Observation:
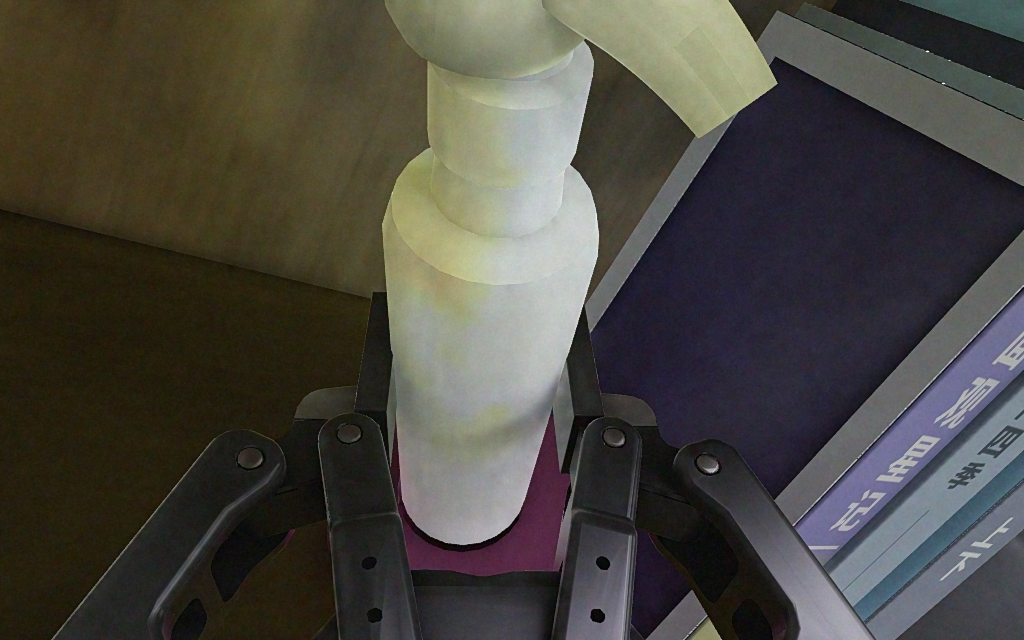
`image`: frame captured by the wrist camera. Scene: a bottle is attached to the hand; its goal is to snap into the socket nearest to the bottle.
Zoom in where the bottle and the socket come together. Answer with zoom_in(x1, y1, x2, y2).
zoom_in(190, 110, 720, 640)
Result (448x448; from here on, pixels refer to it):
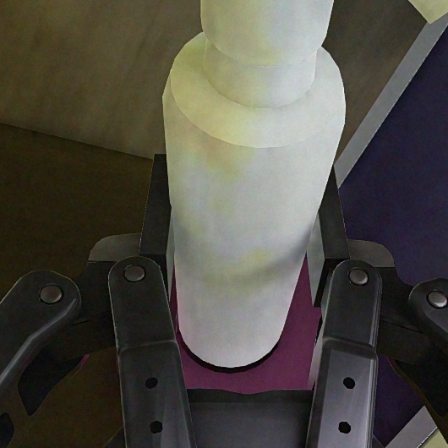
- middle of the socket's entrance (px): (230, 319)
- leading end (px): (231, 315)
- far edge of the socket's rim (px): (239, 269)
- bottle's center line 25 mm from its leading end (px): (235, 288)
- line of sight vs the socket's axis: 21°
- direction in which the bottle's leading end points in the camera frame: [-0.10, 0.58, 0.81]
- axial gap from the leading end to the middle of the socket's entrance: 1.7 mm
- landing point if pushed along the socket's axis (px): (231, 317)
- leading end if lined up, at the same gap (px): (230, 317)
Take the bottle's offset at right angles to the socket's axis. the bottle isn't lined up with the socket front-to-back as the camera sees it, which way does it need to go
forward, toward the camera
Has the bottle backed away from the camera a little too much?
Yes
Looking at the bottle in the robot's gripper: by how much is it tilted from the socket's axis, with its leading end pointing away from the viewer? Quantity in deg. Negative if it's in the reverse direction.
-1
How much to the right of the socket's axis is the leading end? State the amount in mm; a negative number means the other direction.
0.2
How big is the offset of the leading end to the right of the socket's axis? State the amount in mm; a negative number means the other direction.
0.2
